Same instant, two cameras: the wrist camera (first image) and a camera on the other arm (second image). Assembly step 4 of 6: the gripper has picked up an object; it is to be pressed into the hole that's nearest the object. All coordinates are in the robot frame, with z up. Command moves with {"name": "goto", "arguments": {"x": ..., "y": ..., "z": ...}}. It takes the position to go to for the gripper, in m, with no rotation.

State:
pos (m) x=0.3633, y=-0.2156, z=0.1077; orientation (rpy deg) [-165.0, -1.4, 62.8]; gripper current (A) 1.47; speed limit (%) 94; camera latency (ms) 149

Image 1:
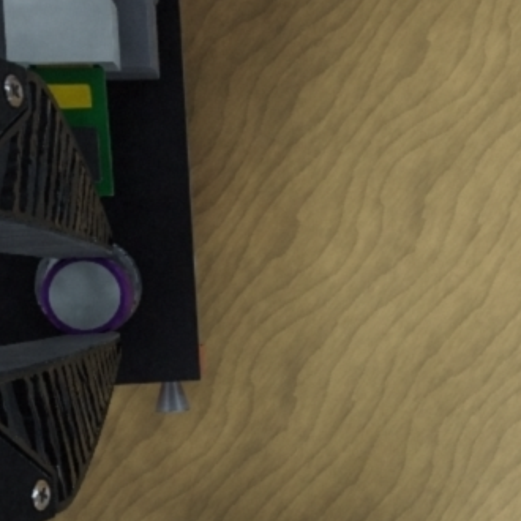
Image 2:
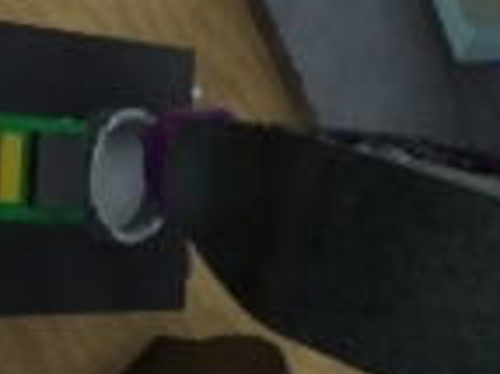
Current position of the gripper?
x=0.3633, y=-0.2156, z=0.1077
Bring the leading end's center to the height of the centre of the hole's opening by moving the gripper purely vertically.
{"name": "goto", "arguments": {"x": 0.3633, "y": -0.2156, "z": 0.1009}}
